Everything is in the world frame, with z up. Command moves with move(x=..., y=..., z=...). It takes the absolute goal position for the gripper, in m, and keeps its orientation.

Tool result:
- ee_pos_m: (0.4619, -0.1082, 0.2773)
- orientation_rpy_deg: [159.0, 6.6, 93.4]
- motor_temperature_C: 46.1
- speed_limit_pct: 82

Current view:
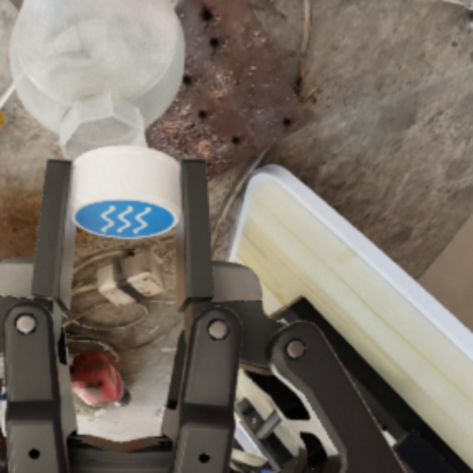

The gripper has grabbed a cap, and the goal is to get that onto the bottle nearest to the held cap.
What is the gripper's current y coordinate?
-0.1082

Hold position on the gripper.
move(x=0.4619, y=-0.1082, z=0.2773)
